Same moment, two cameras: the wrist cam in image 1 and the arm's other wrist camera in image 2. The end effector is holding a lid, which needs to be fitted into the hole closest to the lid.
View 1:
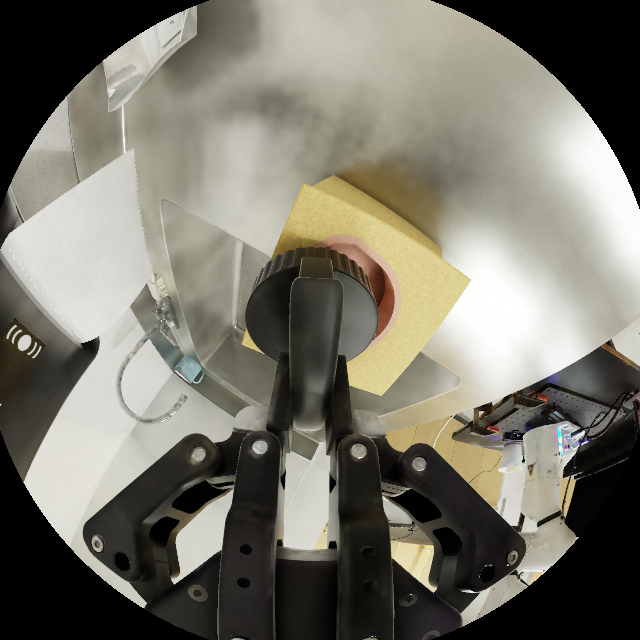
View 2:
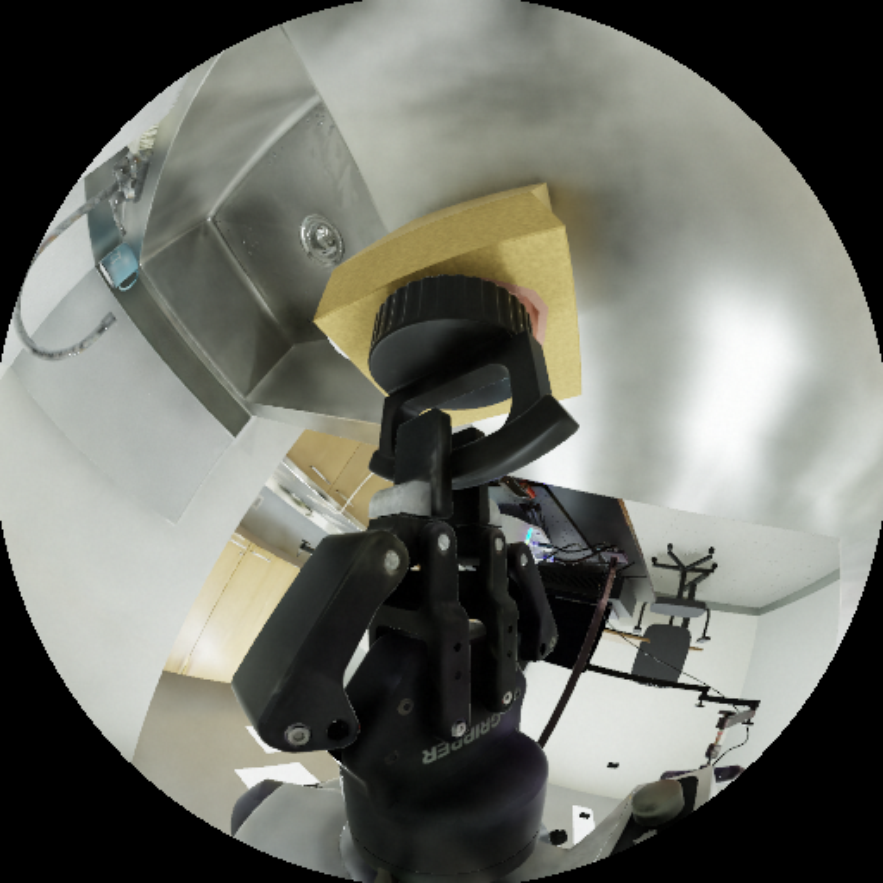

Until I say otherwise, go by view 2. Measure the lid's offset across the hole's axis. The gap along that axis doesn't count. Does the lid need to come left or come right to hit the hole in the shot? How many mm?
Right, 5.6 mm
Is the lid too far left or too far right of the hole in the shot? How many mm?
Left, 5.6 mm
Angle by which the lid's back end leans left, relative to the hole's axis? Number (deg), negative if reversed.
+6
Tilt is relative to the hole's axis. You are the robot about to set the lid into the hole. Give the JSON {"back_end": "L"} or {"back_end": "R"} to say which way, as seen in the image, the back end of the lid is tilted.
{"back_end": "L"}
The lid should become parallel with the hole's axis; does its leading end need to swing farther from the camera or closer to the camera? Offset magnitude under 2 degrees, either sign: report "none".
Farther
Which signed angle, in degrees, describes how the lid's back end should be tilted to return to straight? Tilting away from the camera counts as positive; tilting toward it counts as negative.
-8°
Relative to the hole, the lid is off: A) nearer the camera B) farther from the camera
A
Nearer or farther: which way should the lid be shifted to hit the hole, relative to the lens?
Farther
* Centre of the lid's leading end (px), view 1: (312, 302)
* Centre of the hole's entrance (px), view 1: (338, 306)
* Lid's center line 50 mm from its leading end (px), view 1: (310, 373)
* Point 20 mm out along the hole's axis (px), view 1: (339, 322)
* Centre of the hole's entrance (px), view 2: (467, 345)
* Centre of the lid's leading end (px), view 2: (453, 333)
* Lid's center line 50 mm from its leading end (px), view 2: (451, 441)
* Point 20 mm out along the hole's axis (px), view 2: (471, 376)
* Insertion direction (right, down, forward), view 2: [-0.05, -0.88, 0.48]
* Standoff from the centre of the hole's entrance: 0.69 cm
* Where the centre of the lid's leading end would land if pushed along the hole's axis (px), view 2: (452, 324)
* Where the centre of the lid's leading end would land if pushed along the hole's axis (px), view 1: (313, 297)
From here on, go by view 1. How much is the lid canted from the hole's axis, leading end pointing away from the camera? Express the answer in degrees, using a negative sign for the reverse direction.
-9
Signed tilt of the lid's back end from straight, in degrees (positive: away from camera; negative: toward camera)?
+9°
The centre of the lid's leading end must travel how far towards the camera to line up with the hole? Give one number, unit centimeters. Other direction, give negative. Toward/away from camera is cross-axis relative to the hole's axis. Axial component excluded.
-0.49
